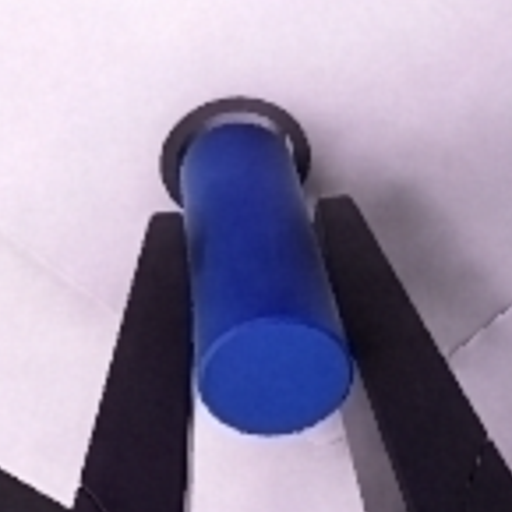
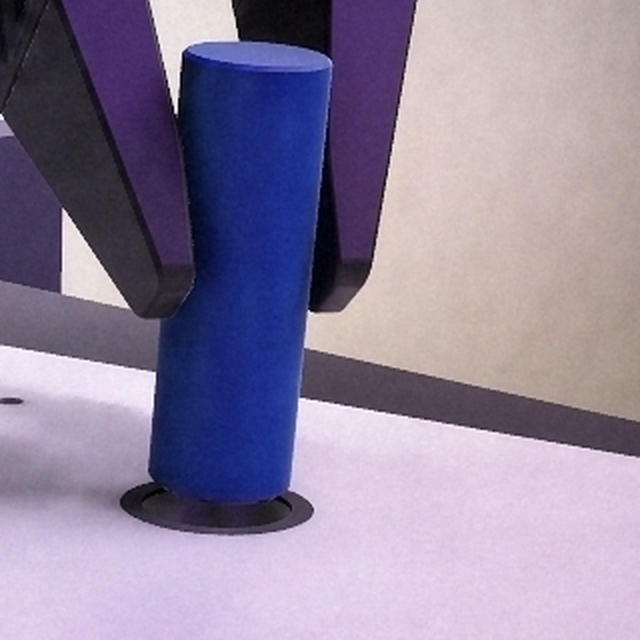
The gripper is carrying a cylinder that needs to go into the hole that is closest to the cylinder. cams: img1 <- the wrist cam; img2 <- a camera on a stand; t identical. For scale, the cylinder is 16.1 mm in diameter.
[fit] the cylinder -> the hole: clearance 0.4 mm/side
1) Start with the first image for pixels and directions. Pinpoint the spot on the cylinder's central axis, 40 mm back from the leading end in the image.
(267, 332)
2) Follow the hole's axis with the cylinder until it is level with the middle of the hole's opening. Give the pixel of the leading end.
(235, 160)
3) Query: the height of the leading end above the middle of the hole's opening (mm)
3.1 mm
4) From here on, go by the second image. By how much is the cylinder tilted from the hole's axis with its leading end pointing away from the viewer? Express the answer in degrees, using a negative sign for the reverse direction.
4
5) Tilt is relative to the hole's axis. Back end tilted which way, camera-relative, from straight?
Toward the camera.
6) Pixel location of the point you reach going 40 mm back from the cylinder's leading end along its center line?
(249, 136)
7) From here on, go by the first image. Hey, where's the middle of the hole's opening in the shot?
(235, 163)
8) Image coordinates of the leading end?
(237, 171)
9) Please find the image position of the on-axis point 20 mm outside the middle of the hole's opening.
(252, 241)
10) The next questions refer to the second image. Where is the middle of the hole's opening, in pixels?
(216, 504)
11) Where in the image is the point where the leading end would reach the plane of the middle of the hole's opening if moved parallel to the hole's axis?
(217, 505)
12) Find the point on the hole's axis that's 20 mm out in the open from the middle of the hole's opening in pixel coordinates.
(222, 334)
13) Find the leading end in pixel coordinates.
(218, 480)
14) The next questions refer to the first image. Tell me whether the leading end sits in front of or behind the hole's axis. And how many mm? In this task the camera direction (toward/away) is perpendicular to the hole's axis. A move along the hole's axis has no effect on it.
in front, 0.5 mm
